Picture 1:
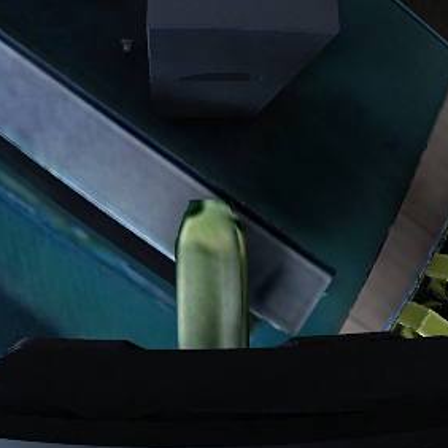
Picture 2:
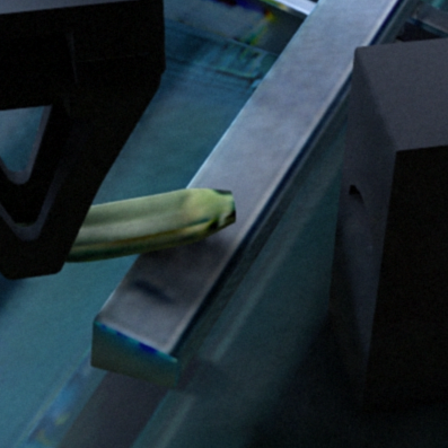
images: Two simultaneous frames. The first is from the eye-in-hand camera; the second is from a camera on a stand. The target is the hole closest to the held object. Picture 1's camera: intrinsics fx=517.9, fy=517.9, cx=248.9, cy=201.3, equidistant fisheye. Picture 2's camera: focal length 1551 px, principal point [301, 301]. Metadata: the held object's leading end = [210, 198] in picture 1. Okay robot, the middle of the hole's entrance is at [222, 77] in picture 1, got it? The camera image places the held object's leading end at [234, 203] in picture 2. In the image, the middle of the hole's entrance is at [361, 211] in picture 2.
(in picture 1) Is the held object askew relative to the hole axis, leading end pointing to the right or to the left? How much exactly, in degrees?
Right, 1°
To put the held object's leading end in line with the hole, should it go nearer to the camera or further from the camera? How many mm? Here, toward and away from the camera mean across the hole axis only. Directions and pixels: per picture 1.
Further, 5.2 mm
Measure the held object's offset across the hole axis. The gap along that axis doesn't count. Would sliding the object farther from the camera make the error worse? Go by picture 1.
No
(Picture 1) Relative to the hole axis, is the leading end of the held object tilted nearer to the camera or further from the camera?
Nearer
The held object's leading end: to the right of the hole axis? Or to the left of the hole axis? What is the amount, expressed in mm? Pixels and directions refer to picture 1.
Left, 3.8 mm
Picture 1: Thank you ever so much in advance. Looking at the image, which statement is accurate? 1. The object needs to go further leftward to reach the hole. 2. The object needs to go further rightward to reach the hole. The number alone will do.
2
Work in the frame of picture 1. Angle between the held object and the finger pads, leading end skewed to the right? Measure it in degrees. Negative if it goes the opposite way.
0
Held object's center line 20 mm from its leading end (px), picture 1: [211, 272]
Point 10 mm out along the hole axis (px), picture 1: [223, 111]
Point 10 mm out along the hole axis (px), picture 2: [325, 215]
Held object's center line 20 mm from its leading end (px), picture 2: [160, 217]
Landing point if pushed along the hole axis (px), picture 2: [358, 188]
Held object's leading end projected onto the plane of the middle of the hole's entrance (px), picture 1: [208, 72]
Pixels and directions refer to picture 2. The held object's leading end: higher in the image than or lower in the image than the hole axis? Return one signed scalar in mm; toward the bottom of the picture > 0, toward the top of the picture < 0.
-6.4
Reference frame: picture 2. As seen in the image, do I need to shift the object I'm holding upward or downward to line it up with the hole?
downward
